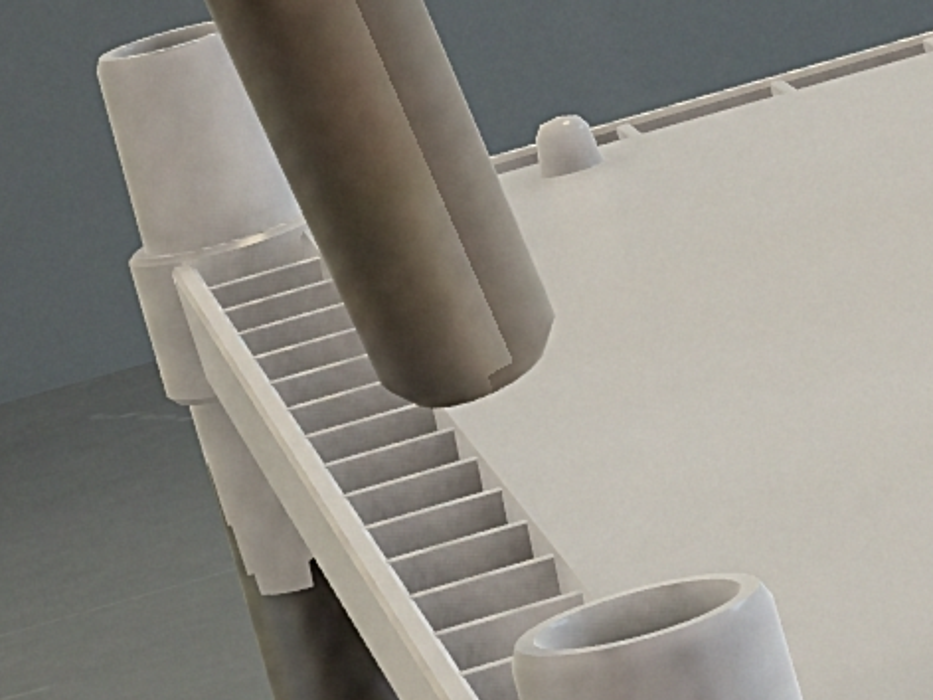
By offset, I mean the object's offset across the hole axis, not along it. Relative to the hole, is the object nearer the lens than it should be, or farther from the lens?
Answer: Farther

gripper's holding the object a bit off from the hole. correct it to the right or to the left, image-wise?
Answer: to the right

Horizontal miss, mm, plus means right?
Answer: -6.7 mm

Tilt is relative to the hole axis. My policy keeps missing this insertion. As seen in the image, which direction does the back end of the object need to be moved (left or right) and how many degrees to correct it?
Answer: Right, 7 degrees

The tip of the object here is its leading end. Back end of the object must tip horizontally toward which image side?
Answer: Right

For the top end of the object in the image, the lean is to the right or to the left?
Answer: left

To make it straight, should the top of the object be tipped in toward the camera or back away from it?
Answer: It should be tipped 11 degrees back away from the camera.

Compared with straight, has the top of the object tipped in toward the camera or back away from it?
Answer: It has tipped 11 degrees in toward the camera.

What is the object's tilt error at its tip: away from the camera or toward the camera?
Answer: The tip is off by 11° away from the camera.
